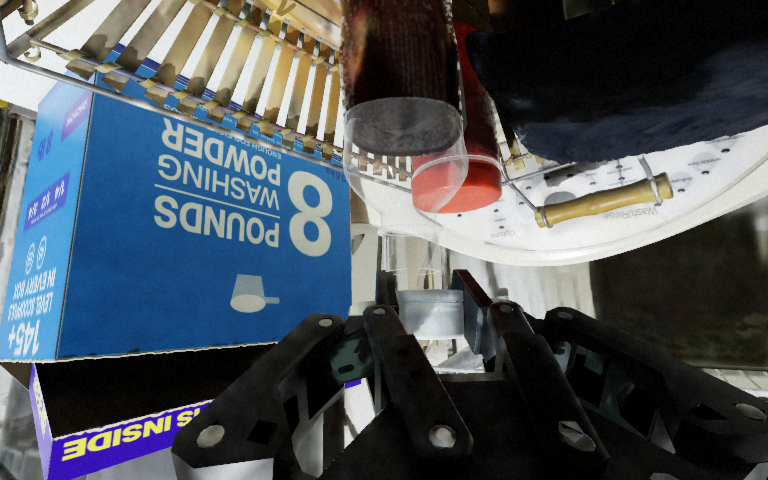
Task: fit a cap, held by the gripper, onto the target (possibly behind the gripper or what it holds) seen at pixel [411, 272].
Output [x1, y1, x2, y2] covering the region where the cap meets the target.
[340, 220, 510, 390]
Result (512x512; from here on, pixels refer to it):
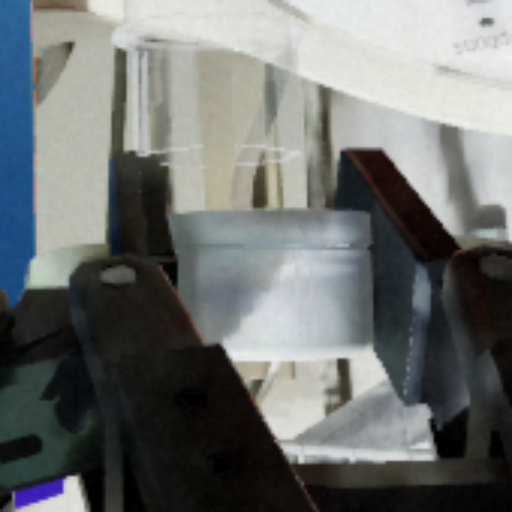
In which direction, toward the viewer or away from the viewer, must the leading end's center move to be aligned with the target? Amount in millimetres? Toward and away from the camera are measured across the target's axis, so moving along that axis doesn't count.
Unclear from this view: somewhere between 0.0 mm and 16.0 mm away. I'd look again from closer, or from another side.
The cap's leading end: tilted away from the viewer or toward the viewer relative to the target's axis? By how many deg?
toward, 1°
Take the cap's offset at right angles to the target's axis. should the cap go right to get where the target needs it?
no
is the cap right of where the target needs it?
yes
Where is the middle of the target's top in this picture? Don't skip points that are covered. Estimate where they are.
(215, 157)
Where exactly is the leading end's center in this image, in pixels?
(261, 215)
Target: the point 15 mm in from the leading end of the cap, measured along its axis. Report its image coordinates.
(264, 321)
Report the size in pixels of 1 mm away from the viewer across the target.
0.8
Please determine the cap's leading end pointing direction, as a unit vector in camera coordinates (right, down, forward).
[-0.01, -0.98, 0.20]
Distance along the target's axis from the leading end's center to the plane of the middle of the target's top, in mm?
9.6 mm
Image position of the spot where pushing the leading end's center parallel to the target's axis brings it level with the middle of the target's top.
(258, 149)
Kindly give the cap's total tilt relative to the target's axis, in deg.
1°
